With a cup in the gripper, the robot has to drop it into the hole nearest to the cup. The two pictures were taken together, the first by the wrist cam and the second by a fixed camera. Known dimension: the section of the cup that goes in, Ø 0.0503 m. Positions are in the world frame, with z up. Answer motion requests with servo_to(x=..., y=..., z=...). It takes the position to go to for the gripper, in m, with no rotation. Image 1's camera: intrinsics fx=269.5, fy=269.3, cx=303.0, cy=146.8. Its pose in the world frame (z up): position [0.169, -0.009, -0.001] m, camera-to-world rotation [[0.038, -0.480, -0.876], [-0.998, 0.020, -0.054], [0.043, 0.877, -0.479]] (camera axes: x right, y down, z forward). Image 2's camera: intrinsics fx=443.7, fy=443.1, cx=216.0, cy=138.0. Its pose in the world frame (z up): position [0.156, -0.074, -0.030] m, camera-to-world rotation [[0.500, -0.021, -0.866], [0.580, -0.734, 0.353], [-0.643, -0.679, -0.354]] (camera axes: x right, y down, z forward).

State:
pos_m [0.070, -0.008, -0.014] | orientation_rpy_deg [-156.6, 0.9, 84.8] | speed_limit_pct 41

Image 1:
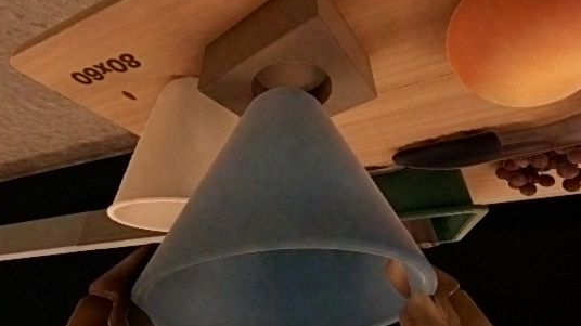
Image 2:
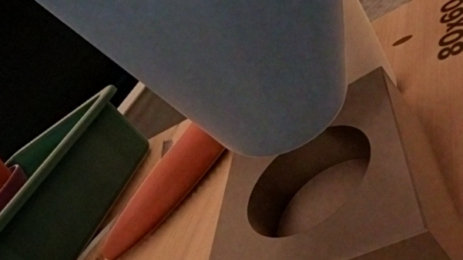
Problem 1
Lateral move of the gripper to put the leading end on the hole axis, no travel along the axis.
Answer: servo_to(x=0.058, y=-0.012, z=-0.014)
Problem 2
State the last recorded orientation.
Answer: [-156.6, 0.9, 84.8]
